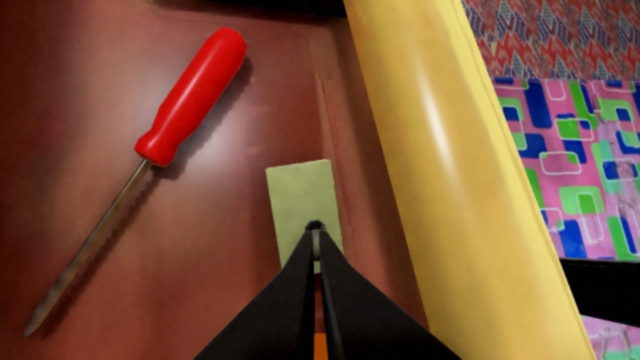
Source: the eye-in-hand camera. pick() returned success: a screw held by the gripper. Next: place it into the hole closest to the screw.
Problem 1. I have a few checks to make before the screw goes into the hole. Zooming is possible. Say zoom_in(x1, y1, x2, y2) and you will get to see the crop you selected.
zoom_in(280, 180, 380, 280)
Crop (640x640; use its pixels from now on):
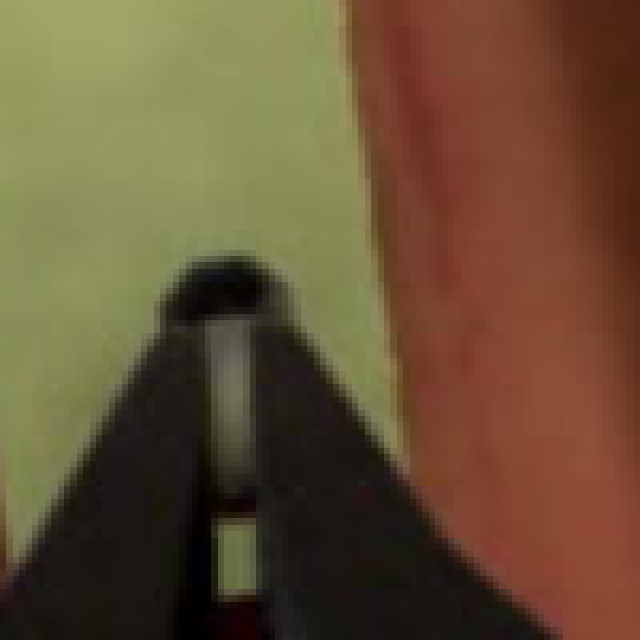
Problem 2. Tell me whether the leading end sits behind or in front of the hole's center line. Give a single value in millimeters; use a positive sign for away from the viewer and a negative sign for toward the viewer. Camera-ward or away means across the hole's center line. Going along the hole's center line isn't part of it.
2.9
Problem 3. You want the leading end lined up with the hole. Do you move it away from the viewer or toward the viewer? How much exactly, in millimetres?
2.9 mm toward
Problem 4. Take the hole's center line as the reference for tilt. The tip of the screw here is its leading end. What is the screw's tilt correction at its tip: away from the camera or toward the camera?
The tip needs 8° toward the camera.
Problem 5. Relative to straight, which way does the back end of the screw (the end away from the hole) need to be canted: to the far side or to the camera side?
Far side
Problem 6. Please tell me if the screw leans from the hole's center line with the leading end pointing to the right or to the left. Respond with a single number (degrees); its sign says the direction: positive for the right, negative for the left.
3
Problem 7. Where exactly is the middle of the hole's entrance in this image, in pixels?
(227, 323)
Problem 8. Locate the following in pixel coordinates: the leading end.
(231, 363)
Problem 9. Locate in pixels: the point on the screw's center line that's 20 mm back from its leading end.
(231, 414)
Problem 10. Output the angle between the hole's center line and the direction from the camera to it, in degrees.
16
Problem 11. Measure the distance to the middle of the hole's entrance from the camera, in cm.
14.7 cm
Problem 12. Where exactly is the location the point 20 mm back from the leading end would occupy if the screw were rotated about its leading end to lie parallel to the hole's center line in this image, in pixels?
(258, 445)
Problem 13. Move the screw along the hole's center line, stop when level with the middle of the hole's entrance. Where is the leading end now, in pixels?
(230, 360)
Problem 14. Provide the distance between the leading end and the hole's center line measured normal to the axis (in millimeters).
3.0
